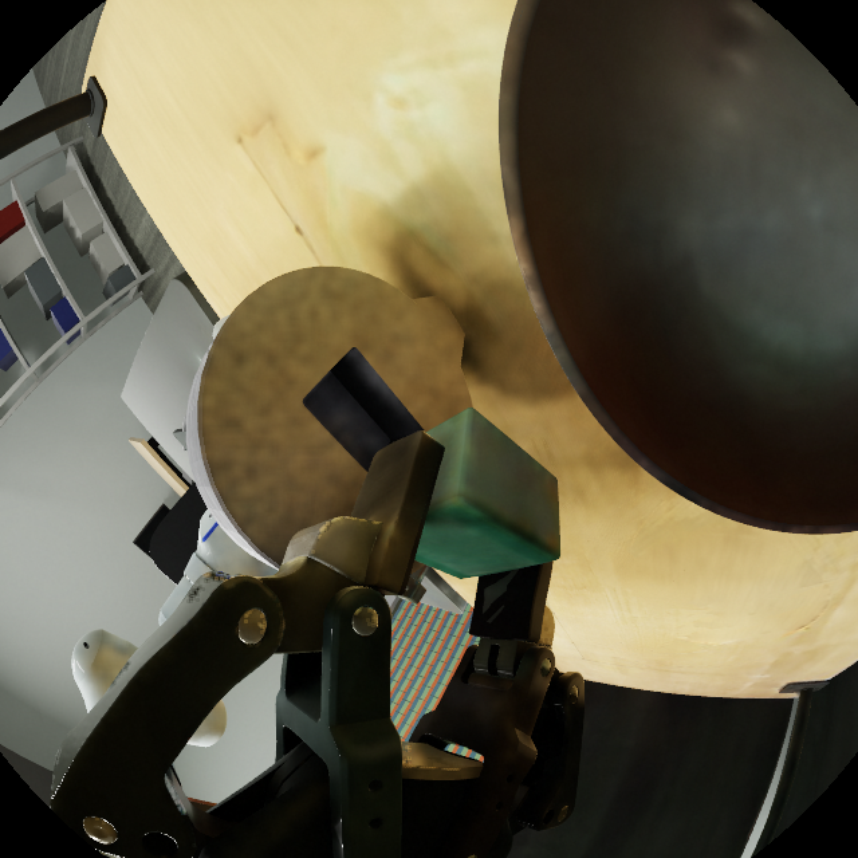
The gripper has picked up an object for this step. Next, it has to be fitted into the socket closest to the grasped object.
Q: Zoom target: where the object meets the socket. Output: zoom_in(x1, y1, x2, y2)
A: zoom_in(220, 250, 720, 750)
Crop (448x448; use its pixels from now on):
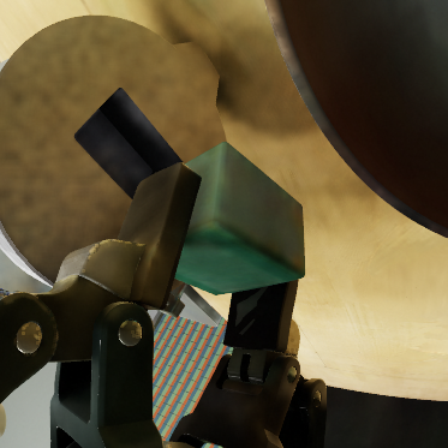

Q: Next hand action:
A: Tilt the object's tail end 15° toward the bottom of the picture and 3° to the near side, pivoting on its leading end. Roll it 12° clockwise, as seen from its tail end. Shift the object 35 mm toward the top of the picture and 1 mm to the near side. Then push it straight in.

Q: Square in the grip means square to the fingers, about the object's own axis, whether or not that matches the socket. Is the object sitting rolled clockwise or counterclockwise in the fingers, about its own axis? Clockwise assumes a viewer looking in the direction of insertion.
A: counterclockwise

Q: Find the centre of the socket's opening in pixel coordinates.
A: (135, 152)

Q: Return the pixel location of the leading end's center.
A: (179, 244)

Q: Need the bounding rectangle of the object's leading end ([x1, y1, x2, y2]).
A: [123, 186, 221, 296]

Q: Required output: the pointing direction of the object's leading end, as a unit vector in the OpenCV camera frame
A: [-0.68, 0.39, 0.62]

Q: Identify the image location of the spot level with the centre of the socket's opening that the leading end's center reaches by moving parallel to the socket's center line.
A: (147, 242)
